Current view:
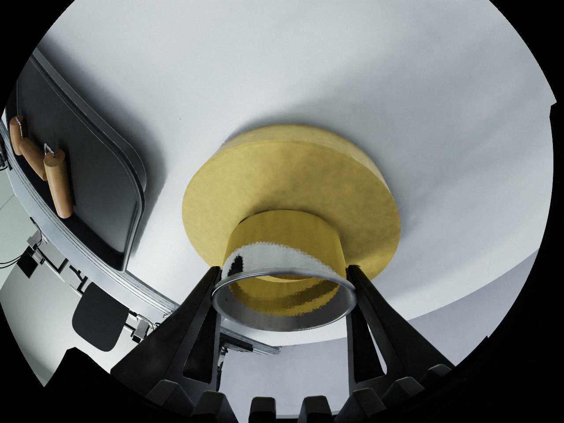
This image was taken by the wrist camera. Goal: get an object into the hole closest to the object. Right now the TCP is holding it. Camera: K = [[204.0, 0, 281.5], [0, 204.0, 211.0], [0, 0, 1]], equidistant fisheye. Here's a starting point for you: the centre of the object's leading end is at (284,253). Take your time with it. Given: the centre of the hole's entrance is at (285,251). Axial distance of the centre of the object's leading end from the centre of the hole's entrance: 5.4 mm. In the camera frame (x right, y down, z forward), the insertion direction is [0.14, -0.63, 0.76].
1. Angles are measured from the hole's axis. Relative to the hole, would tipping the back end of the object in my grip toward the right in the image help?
No

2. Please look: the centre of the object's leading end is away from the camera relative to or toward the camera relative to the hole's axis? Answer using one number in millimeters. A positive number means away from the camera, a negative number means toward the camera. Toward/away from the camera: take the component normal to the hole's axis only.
-3.9

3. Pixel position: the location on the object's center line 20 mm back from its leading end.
(284,283)

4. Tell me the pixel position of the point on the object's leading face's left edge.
(228,249)

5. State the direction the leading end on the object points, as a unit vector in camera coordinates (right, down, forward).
[0.00, -0.63, 0.77]

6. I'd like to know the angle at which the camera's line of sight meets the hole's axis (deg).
51

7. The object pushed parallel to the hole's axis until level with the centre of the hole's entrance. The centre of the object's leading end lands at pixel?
(285,246)

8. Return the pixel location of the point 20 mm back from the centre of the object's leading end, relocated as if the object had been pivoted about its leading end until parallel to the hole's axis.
(278,283)
